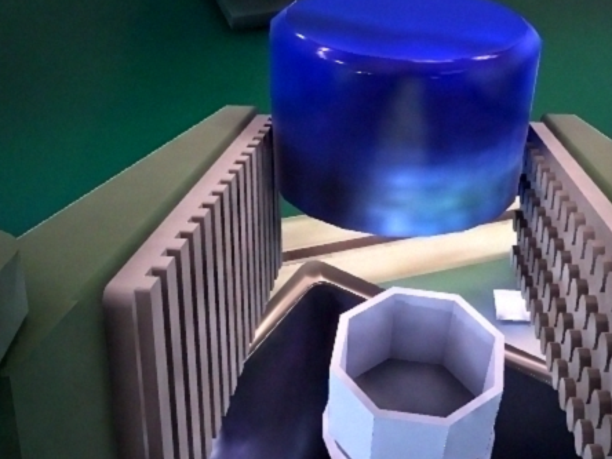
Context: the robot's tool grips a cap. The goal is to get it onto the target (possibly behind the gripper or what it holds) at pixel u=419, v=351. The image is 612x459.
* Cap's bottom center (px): [395, 173]
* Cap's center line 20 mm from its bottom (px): [405, 31]
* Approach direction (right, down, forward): [-0.05, 0.69, 0.72]
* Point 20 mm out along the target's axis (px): [432, 261]
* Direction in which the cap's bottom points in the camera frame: [-0.05, 0.82, 0.57]
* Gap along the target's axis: 29.4 mm
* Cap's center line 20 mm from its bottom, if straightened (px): [407, 45]
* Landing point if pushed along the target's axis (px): [382, 314]

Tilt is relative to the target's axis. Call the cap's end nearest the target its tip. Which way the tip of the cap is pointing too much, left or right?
It points too much to the right.

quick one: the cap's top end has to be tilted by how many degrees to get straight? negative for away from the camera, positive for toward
+11.8°

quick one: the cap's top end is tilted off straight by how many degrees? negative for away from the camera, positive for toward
-11.8°

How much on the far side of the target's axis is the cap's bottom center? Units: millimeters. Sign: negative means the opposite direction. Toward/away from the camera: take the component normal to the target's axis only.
7.1

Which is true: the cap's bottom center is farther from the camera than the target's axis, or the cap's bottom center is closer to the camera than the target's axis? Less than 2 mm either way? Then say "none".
Farther
